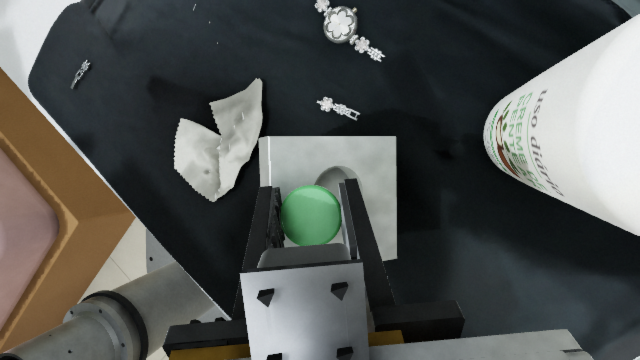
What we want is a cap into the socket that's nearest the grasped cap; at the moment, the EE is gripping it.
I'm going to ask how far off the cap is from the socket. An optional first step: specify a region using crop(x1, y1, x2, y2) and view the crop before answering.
crop(200, 90, 430, 320)
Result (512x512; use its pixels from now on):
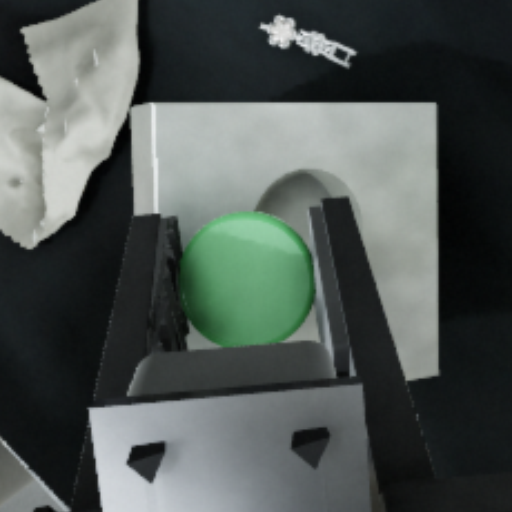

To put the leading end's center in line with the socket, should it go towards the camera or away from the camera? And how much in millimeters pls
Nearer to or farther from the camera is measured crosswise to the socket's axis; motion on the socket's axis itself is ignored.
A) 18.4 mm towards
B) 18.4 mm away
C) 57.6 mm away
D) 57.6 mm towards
B

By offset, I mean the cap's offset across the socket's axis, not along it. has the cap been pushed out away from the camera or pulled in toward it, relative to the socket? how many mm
pulled in toward the camera, 18.4 mm

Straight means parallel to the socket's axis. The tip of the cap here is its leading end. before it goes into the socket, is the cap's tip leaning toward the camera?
no

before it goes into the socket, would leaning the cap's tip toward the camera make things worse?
no

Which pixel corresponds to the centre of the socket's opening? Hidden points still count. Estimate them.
(308, 230)

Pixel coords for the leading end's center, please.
(250, 273)

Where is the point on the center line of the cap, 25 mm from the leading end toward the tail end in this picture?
(246, 281)

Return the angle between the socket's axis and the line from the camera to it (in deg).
27°

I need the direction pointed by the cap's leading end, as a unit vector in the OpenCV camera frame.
[0.01, 0.02, 1.00]

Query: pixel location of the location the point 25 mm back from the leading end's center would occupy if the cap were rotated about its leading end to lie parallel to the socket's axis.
(292, 288)

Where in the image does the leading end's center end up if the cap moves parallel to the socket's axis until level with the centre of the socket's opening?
(235, 267)
